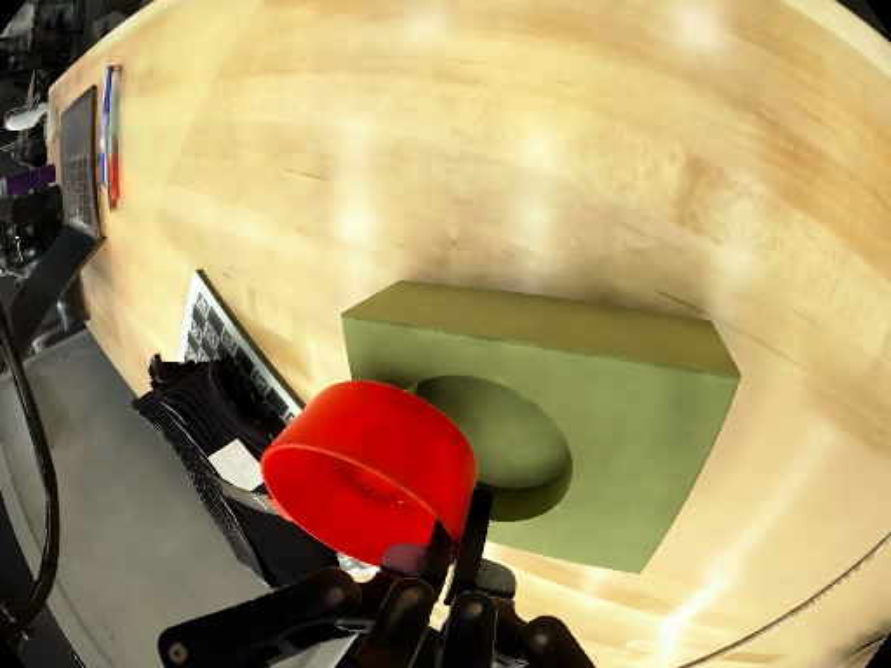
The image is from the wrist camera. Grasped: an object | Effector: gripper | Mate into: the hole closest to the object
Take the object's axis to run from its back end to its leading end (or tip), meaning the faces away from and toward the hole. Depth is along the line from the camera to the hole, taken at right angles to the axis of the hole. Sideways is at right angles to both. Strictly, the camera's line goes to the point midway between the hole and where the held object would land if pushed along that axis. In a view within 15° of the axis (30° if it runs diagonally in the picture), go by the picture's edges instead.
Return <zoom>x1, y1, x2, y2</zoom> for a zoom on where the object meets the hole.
<zoom>140, 148, 660, 668</zoom>
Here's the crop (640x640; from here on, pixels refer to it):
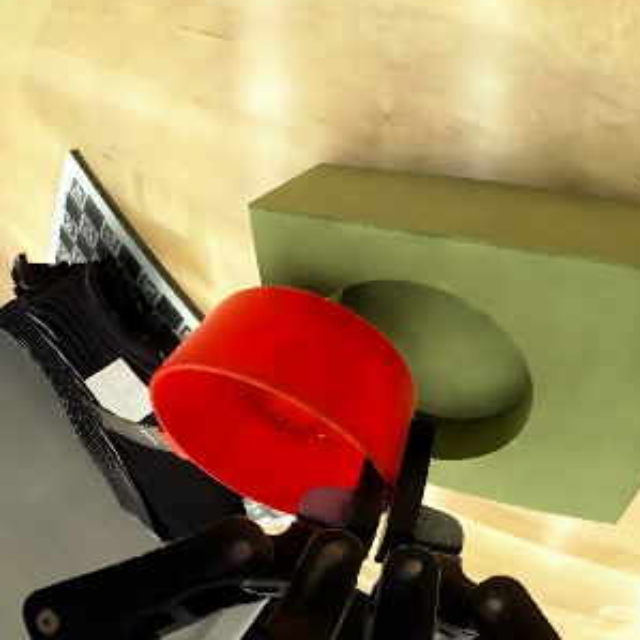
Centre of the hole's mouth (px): [413, 383]
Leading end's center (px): [308, 371]
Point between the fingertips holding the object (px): [401, 437]
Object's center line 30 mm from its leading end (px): [268, 446]
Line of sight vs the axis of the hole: 48°
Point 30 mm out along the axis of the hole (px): [372, 456]
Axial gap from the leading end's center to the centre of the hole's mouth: 8.1 mm
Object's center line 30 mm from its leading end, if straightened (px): [254, 436]
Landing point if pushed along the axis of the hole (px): [321, 356]
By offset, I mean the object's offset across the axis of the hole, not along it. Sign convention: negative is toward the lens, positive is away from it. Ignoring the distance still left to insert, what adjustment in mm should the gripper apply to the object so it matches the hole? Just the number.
-14.0
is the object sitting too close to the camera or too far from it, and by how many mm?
too far from the camera, 14.0 mm
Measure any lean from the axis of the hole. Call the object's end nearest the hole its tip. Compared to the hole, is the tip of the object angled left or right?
Left.
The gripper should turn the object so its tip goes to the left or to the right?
So the tip goes to the right.
